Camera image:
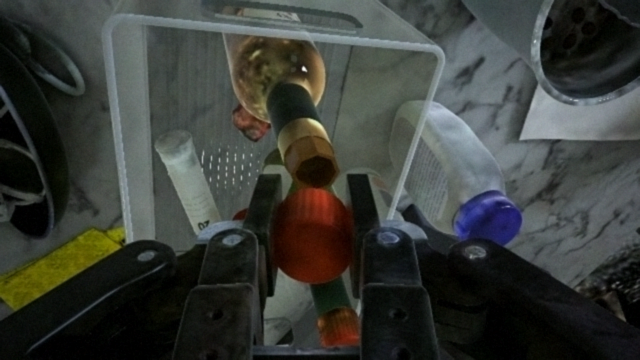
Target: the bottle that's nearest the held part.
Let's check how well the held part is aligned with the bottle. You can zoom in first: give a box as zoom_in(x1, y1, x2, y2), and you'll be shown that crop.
zoom_in(180, 110, 390, 320)
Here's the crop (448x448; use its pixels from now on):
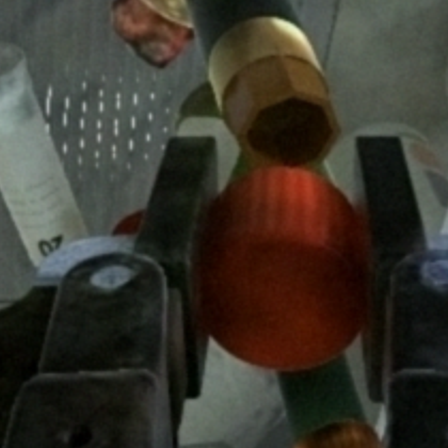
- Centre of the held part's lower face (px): (283, 232)
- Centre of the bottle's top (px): (288, 135)
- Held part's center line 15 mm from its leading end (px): (283, 290)
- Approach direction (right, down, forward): [-0.22, -0.59, 0.78]
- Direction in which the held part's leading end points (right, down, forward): [-0.02, -0.45, 0.89]
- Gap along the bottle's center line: 27.5 mm
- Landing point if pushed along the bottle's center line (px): (249, 128)
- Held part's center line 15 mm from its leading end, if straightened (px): (306, 303)
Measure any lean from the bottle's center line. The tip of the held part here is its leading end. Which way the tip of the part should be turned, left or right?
It should be turned to the left.
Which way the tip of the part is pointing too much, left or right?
It points too much to the right.
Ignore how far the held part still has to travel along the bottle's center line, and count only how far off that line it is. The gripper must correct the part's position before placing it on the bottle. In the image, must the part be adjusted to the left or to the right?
To the right
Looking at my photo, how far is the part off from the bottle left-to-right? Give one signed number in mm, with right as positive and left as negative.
-6.1 mm
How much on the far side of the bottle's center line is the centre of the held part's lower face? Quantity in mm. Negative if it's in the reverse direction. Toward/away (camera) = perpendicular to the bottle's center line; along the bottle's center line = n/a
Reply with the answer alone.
-4.4
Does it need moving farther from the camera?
Yes.
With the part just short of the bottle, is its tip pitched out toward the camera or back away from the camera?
Back away from the camera
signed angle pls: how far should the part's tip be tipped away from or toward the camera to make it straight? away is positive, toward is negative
-13.0°
